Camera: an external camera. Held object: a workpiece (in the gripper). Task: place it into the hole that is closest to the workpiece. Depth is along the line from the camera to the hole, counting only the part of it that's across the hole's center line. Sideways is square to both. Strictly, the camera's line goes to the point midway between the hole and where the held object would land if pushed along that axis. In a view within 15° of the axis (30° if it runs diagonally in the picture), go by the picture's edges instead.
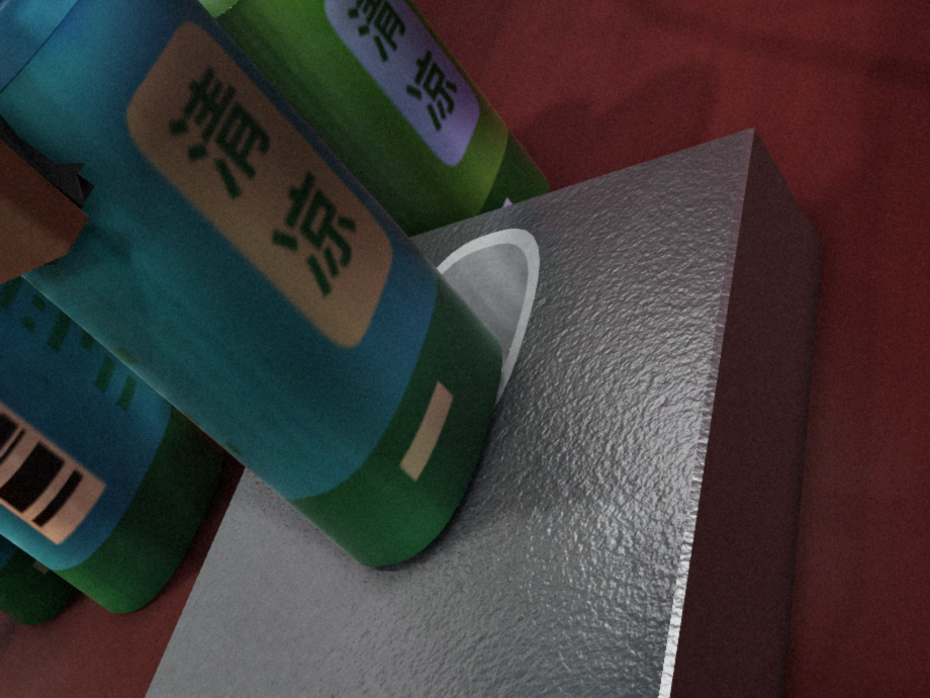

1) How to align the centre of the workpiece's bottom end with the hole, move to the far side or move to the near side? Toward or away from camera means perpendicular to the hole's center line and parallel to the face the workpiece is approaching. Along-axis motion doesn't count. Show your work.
Bottom at (426, 440), hole at (454, 344)
Gap along the axis ≈ 1.7 mm
Pushed straight in, it lands at (434, 447)
Its miss has a component of 61.6 px to the near side
Scale that way ≈ 4.01 px/mm
Offset = 61.6 / 4.01 = 15.4 mm
=> Far side
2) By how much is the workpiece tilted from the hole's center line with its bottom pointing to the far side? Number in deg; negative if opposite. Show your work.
If it were straight, the workpiece would be seen about 55° from end-on
It's seen about 56° from end-on
Its rear end leans 56 - 55 = 1° to the far side, so its bottom points to the near side
=> -1
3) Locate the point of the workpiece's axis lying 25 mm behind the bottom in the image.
(308, 323)
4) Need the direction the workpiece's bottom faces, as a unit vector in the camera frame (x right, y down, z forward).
[0.55, 0.64, 0.54]
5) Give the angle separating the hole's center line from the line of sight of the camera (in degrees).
57°
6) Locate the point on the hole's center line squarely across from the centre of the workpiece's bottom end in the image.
(447, 336)
